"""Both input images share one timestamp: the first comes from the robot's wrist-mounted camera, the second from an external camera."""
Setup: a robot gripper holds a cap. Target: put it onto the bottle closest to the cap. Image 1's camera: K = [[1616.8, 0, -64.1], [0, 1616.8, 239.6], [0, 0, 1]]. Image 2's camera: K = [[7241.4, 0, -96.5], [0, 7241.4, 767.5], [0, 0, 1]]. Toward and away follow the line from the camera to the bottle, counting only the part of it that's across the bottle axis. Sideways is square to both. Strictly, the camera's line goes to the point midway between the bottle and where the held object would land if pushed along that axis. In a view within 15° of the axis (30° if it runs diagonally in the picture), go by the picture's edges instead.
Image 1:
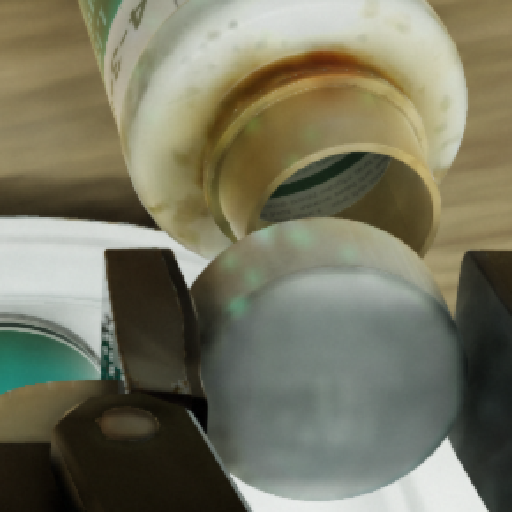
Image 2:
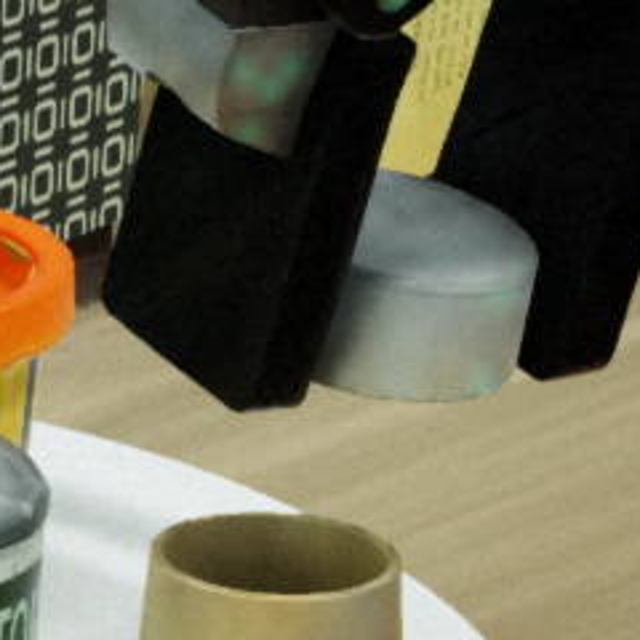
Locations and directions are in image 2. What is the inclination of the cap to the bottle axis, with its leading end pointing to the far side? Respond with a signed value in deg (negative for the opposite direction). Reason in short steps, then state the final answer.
If it were straight, the cap would be seen about 71° from end-on
It's seen about 68° from end-on
Its tail end leans 71 - 68 = 3° to the near side, so its leading end points to the far side
Final answer: 3
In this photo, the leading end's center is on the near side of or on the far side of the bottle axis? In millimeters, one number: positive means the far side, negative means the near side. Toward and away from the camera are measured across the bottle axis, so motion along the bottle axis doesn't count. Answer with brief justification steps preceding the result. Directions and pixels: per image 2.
Image 2: leading end at [358, 339], bottle at [276, 553]
Image 1: leading end at [307, 336], bottle at [344, 228]
Let g be the gap along the axis, d the offset away from image 2's camera, and s the offset to the right in image 2
s ≈ 6.0 mm
In image 2 it looks 19.2 mm out along the axis: 0.94 g + 0.35 d = 19.2
In image 1 it looks -8.1 mm across the axis (right is positive): -0.94 d - 0.34 s = -8.1
Solving: g = 18.0 mm, d = 6.4 mm
Final answer: 6.4
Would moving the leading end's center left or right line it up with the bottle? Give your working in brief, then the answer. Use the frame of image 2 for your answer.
Leading end at [358, 339], bottle at [276, 553]
Gap along the axis ≈ 18.1 mm
Pushed straight on, it lands at [345, 532]
Its miss has a component of 67.8 px right
Scale that way ≈ 11.33 px/mm
Offset = 67.8 / 11.33 = 6.0 mm
Final answer: left
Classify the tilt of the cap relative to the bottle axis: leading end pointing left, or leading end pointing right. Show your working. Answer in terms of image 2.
Leading end at [358, 339]
10 mm back along its center line: [385, 235]
If it were straight, that would be at [366, 230]
The difference has a component of 19.1 px right
At about 11.48 px/mm, that's 19.1 / 11.48 = 1.7 mm
Its tail end leans asin(1.7 / 10) = 10° that way, so its leading end points left
Final answer: left
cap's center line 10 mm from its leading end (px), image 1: [327, 385]
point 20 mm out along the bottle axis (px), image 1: [397, 337]
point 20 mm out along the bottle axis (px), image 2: [290, 337]
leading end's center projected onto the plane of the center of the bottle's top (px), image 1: [266, 236]
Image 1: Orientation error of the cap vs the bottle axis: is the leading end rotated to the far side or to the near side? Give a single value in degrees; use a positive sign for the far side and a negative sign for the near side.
10
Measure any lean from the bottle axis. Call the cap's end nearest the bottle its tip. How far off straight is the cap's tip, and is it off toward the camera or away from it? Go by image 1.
10°, away from the camera
